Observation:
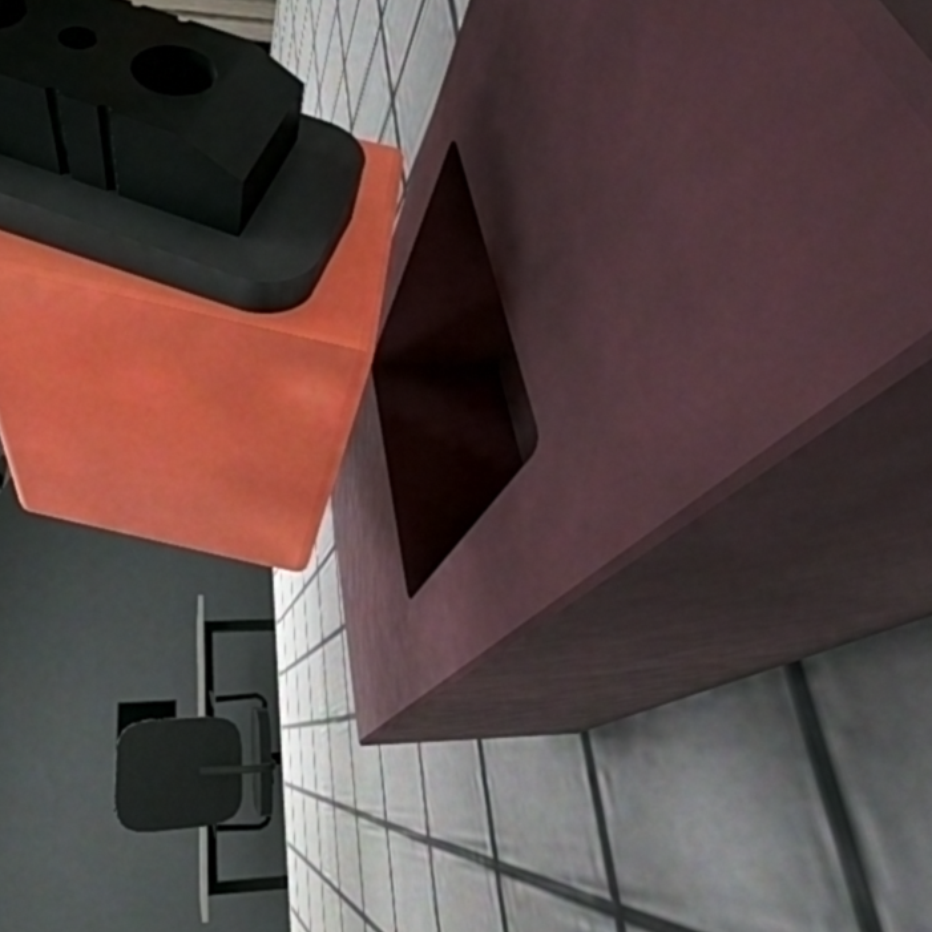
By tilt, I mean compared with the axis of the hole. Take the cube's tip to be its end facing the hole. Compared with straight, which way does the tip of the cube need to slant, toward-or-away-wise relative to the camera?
Away from the camera
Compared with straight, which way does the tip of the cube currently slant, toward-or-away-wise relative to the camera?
Toward the camera
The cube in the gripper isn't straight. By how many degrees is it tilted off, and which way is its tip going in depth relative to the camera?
10.4°, tip toward the camera
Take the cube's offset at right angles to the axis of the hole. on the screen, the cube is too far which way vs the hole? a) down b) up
b
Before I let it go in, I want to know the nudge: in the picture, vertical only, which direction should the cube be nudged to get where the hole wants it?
Down
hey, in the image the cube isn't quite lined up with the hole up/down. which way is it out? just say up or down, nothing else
up
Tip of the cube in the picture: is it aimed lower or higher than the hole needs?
lower
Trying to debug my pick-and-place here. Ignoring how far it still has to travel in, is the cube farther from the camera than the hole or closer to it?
Closer
